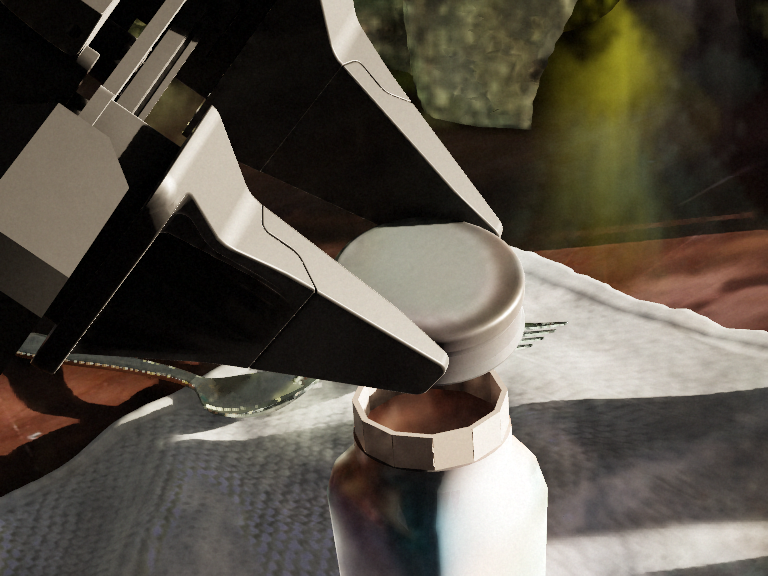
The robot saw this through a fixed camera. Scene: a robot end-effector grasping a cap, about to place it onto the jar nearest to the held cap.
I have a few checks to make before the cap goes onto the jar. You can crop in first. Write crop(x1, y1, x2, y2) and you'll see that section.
crop(250, 186, 640, 576)
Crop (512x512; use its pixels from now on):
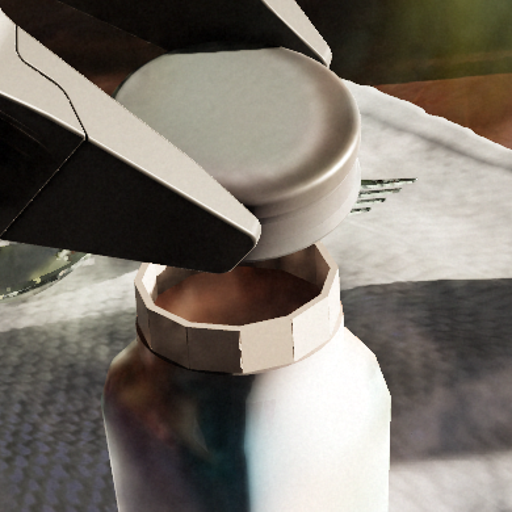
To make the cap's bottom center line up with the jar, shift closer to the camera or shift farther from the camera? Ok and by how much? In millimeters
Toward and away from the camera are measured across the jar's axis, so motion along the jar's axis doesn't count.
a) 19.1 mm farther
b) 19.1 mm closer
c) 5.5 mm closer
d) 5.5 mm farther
a
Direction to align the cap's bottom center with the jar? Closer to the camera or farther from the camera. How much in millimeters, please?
farther, 19.1 mm
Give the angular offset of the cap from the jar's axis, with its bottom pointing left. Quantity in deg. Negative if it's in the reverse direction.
3
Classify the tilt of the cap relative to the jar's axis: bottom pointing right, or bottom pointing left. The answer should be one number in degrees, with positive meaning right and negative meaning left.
-3
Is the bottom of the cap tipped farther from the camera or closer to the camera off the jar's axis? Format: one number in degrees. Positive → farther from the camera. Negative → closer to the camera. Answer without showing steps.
11
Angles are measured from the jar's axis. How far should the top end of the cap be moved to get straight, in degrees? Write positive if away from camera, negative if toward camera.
+11°
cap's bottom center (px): [231, 177]
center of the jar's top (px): [236, 274]
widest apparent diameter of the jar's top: 201 px
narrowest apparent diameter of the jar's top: 107 px
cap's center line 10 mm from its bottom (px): [231, 130]
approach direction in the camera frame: [0.07, 0.87, 0.48]
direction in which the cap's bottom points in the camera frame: [0.02, 0.77, 0.64]
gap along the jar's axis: 30.7 mm
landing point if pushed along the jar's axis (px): [242, 333]
